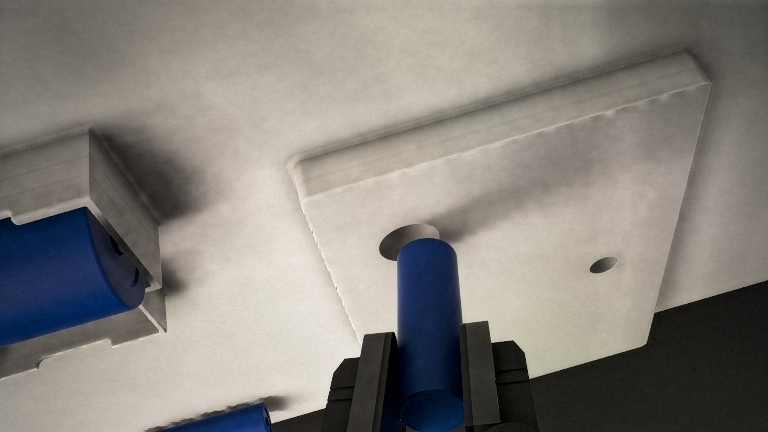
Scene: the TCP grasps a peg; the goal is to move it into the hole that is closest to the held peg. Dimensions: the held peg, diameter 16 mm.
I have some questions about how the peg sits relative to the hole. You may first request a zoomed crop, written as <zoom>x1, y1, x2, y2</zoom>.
<zoom>270, 132, 570, 432</zoom>
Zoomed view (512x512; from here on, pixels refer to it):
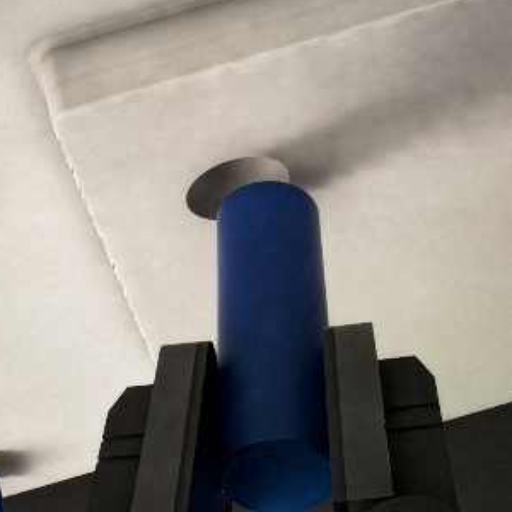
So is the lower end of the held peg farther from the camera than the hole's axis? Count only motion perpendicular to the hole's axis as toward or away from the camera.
No
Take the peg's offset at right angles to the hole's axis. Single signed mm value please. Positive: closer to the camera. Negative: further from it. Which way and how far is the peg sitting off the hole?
1.4
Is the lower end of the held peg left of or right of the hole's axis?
Right
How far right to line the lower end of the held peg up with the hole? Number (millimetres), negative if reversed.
-3.2
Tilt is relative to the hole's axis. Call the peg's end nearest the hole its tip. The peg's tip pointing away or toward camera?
away
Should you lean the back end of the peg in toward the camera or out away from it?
away
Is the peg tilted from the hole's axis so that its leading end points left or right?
Right
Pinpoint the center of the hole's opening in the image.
(238, 189)
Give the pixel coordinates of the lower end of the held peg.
(268, 216)
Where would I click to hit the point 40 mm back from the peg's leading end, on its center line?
(277, 423)
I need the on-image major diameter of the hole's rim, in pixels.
104 px
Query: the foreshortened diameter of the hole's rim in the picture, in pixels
57 px
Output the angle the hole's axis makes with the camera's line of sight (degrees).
57°
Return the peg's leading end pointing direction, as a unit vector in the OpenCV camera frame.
[0.01, -0.65, 0.76]
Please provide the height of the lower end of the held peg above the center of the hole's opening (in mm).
7.3 mm
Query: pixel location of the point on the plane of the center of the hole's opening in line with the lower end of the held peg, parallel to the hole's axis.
(256, 179)
